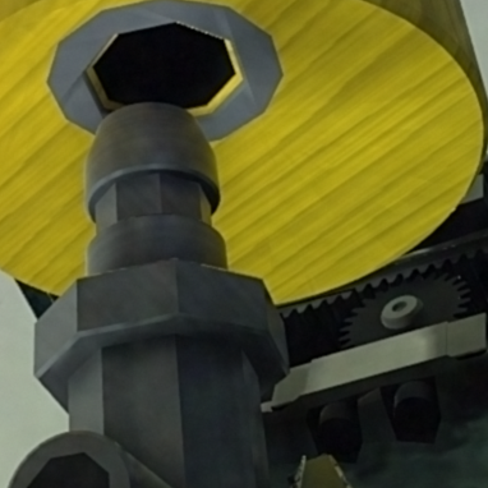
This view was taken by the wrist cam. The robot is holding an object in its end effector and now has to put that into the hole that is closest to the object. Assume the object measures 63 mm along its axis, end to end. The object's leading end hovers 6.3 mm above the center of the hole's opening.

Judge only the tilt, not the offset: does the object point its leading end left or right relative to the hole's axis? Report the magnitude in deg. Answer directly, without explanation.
1 deg left
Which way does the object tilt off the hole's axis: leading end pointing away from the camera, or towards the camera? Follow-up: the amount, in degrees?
2 deg towards
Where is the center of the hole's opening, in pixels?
[164, 78]
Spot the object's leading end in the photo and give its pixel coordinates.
[148, 131]
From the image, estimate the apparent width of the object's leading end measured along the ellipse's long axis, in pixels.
112
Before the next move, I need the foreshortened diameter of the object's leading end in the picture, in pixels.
66
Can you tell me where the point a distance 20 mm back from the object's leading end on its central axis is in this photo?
[161, 331]
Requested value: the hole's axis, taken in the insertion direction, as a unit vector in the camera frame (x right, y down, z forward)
[-0.05, -0.72, 0.69]
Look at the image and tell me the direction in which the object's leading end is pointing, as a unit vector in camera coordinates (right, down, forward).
[-0.06, -0.75, 0.66]
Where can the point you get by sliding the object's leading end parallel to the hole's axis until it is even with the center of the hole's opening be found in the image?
[145, 79]
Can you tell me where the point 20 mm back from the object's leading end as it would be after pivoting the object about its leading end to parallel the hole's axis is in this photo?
[157, 327]
